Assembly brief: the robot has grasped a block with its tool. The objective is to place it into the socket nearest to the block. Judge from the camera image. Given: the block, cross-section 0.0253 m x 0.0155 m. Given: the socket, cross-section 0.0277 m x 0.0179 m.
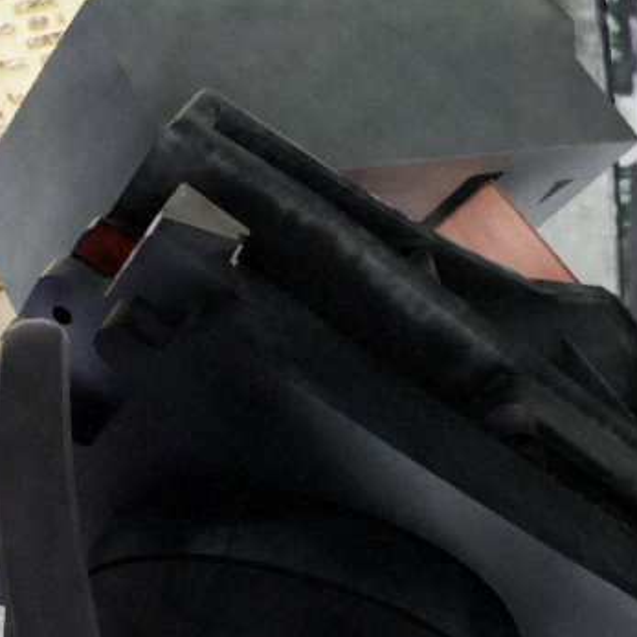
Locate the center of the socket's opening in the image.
(449, 209)
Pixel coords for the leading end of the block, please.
(454, 217)
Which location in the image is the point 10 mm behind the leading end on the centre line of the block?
(481, 250)
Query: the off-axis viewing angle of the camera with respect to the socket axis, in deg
77°
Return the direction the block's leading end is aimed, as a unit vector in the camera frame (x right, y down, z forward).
[-0.62, -0.75, 0.22]
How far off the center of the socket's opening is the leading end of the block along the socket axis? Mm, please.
2 mm
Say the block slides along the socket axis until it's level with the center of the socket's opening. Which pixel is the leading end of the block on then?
(449, 210)
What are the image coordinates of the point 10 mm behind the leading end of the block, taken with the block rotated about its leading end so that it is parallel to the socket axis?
(478, 252)
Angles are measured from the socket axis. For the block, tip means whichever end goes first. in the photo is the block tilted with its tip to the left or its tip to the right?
left
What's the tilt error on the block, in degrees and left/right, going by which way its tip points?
5° left
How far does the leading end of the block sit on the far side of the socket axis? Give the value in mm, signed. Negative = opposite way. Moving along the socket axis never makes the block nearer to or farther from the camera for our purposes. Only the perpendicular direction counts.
0
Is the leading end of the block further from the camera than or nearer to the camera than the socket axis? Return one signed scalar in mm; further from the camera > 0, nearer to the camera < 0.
0
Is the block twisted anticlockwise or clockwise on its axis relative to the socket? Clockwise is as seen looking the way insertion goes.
clockwise
